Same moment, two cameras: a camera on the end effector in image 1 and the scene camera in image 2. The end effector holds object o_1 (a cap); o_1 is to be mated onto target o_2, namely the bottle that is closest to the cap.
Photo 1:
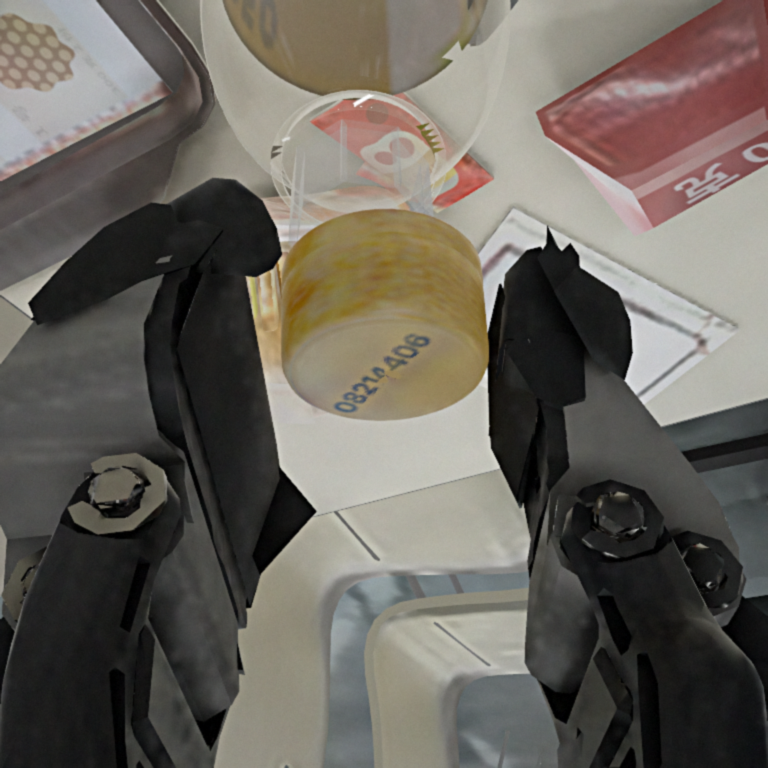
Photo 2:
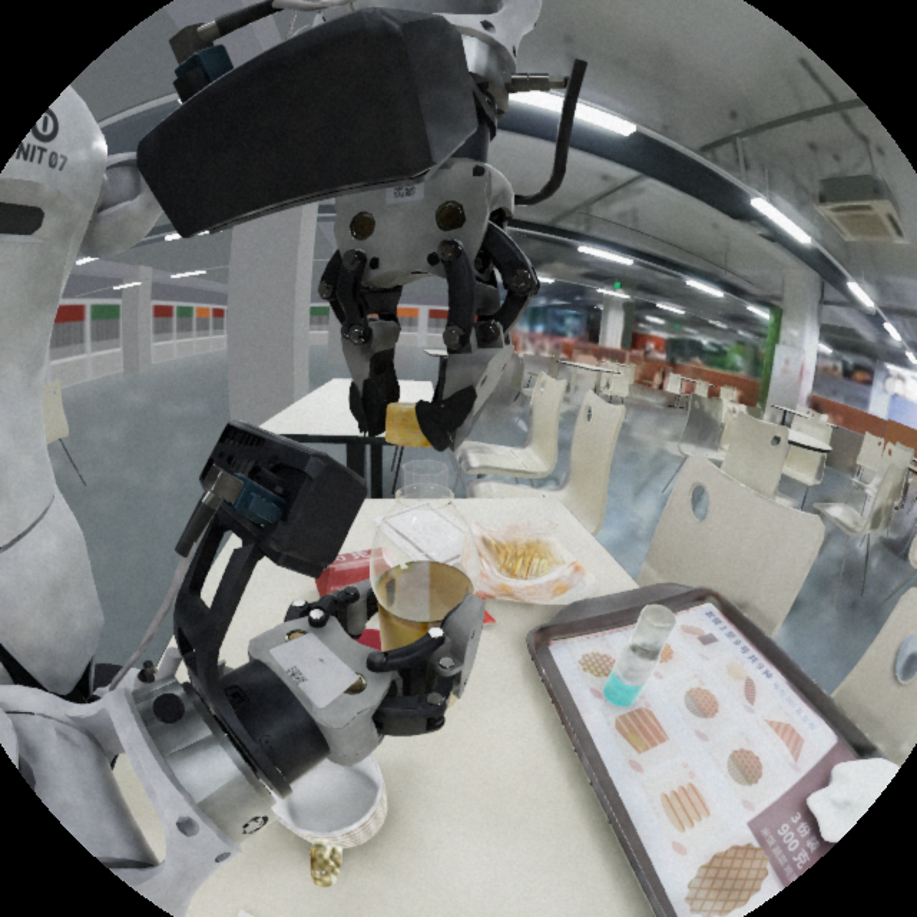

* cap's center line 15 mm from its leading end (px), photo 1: (385, 361)
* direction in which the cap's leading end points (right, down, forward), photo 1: [-0.03, -0.85, 0.52]
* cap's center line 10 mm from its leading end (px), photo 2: (416, 419)
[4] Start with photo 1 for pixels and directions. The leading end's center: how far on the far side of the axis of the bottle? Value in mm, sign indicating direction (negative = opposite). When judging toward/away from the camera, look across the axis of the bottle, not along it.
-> -4.7
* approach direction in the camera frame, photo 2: [-0.05, 0.94, 0.33]
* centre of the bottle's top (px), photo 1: (360, 231)
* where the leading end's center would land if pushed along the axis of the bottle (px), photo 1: (380, 209)
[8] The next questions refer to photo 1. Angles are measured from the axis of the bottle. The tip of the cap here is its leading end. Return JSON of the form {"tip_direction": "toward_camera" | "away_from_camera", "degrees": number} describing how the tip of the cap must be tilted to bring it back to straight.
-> {"tip_direction": "away_from_camera", "degrees": 5}
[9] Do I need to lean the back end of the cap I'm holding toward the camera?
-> Yes.
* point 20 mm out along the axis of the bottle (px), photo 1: (360, 325)
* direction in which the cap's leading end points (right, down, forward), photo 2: [-0.07, 0.97, 0.24]
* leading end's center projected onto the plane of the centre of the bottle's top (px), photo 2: (415, 468)
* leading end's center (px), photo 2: (415, 440)
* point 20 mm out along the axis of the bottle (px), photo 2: (425, 427)
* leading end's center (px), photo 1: (381, 275)
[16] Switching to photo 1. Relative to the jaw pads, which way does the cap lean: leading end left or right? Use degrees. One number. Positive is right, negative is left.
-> -1
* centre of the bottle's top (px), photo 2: (424, 466)
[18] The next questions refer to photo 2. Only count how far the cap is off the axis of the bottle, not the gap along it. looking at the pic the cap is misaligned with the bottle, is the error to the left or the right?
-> to the left
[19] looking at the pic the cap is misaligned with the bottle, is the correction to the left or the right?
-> to the right
